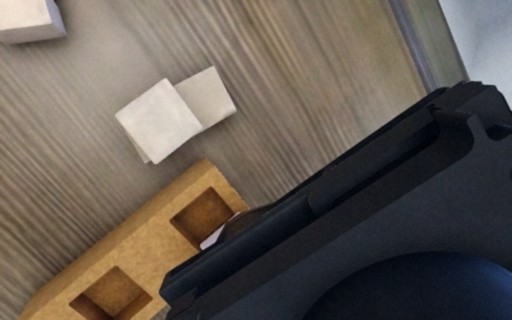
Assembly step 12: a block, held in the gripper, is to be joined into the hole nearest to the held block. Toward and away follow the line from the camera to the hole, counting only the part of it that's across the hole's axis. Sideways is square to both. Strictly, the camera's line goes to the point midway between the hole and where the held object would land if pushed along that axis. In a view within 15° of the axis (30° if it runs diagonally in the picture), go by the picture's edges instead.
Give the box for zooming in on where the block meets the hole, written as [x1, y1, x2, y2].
[120, 110, 330, 320]
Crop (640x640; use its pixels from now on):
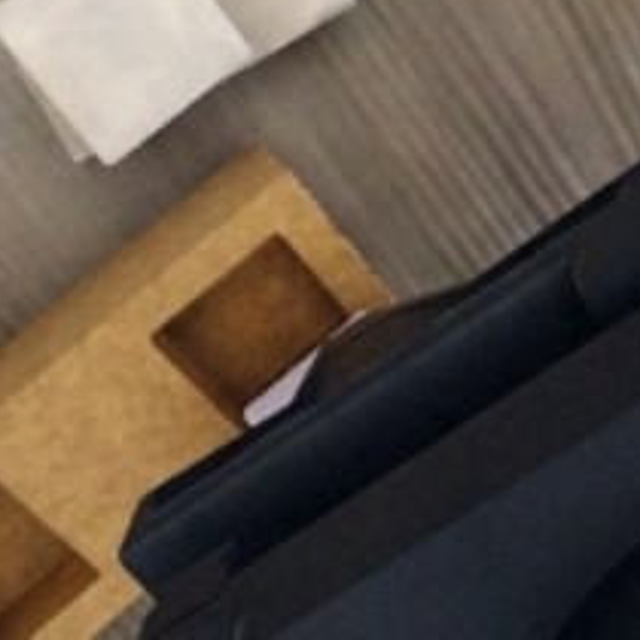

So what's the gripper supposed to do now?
Tilt the block's tail end 13.1° to the left and 7.5° further from the camera, pivoting on its leading end. Roll it 5.7° anticlockwise, as seen from its tail end. Move the block 6 mm to the left and 19 mm nearer to the camera. Then push it straight in.
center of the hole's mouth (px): (264, 339)
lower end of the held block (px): (347, 418)
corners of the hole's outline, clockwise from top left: (147, 337), (278, 228), (372, 340), (250, 446)
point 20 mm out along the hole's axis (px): (285, 379)
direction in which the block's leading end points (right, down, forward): [-0.45, 0.07, 0.89]
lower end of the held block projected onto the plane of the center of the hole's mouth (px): (336, 401)
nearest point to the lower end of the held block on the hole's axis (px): (272, 355)
